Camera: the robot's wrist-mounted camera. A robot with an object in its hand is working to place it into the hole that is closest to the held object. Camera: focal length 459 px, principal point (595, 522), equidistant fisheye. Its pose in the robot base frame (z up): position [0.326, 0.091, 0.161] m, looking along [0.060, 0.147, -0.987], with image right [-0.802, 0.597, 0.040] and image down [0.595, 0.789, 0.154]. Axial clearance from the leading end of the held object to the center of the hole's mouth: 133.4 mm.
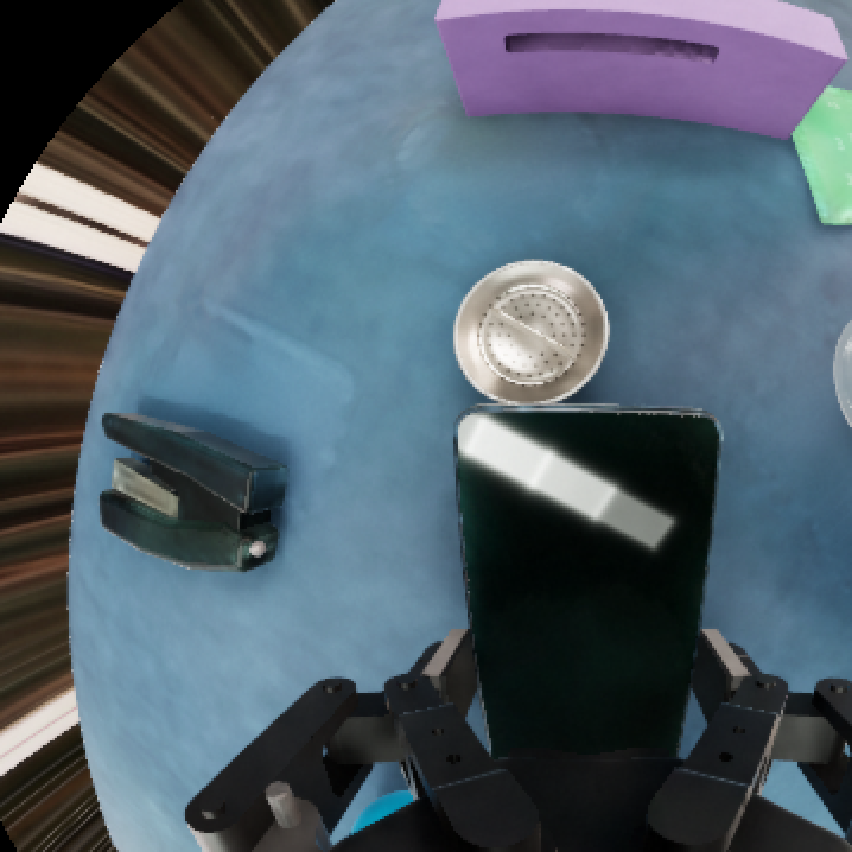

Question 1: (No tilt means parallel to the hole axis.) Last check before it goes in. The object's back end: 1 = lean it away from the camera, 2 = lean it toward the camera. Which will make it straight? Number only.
2
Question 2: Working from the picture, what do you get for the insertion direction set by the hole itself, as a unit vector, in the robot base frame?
[-0.61, -0.79, 0.00]
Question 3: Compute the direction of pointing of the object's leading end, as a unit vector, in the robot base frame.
[-0.60, -0.78, 0.18]
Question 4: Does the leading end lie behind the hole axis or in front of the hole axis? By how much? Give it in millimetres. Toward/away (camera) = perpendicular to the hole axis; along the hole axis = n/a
3.9 mm behind
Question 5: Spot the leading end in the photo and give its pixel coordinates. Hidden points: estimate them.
(588, 404)
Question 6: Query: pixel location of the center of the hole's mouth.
(612, 43)
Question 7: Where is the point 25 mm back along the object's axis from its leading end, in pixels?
(586, 495)
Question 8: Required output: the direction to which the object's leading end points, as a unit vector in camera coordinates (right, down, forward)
[0.02, -0.95, -0.33]
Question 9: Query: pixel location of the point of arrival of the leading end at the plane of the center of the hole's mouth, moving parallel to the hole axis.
(597, 50)
